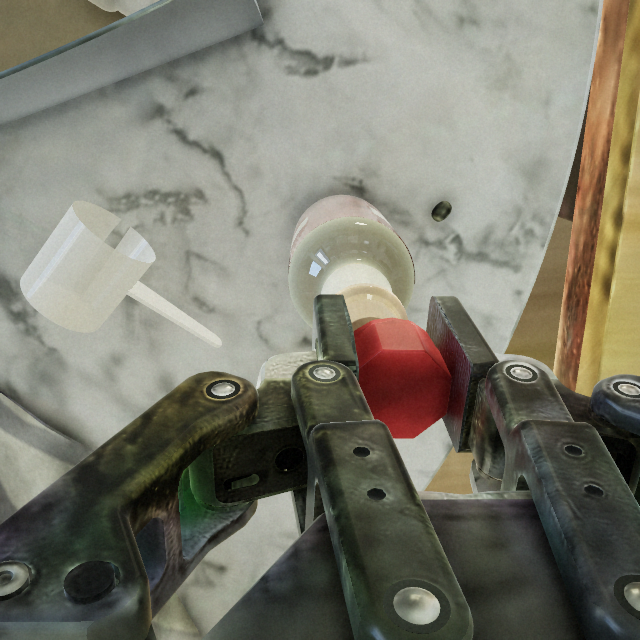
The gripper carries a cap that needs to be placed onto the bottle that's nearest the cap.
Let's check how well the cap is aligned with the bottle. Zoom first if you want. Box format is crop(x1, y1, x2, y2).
crop(290, 240, 490, 440)
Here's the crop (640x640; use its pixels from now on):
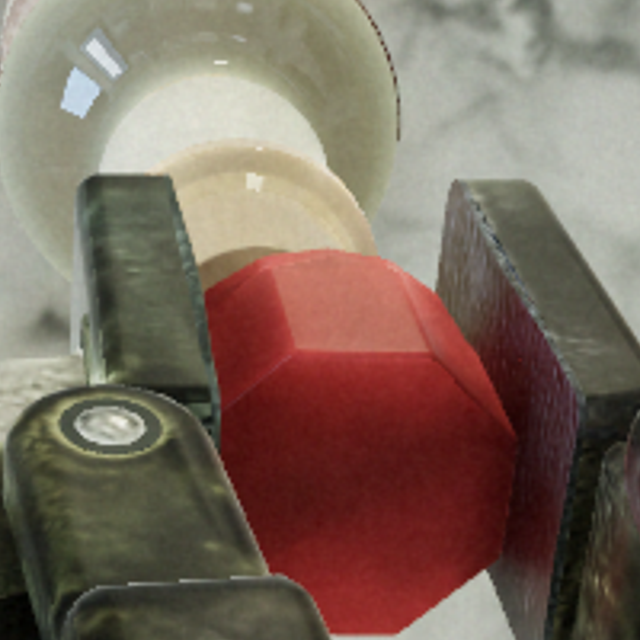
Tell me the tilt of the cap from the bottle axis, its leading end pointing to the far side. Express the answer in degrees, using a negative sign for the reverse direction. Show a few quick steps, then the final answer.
If it were straight, the cap would be seen about 20° from end-on
It's seen about 32° from end-on
Its tail end leans 32 - 20 = 12° to the far side, so its leading end points to the near side
=> -12
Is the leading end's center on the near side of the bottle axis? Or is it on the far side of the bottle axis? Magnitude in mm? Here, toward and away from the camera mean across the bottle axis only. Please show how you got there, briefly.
Leading end at [311, 391], bottle at [255, 347]
Gap along the axis ≈ 21.9 mm
Pushed straight on, it lands at [282, 305]
Its miss has a component of 31.7 px to the near side
Scale that way ≈ 11.29 px/mm
Offset = 31.7 / 11.29 = 2.8 mm
=> near side, 2.8 mm
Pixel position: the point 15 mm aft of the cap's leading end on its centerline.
[347, 502]
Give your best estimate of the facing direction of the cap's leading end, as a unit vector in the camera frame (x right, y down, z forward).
[-0.07, -0.45, 0.89]
